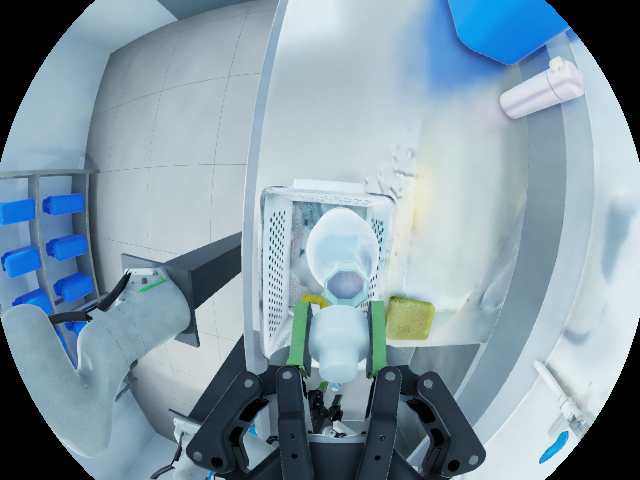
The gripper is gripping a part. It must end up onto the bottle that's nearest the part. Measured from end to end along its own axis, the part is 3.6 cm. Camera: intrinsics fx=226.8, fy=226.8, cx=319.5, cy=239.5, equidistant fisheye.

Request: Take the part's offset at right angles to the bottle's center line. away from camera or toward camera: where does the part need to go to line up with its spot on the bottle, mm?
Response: toward camera, 18.8 mm

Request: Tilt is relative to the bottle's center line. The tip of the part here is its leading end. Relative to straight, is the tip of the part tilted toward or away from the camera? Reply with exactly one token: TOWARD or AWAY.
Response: TOWARD

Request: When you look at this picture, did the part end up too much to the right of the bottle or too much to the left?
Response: left
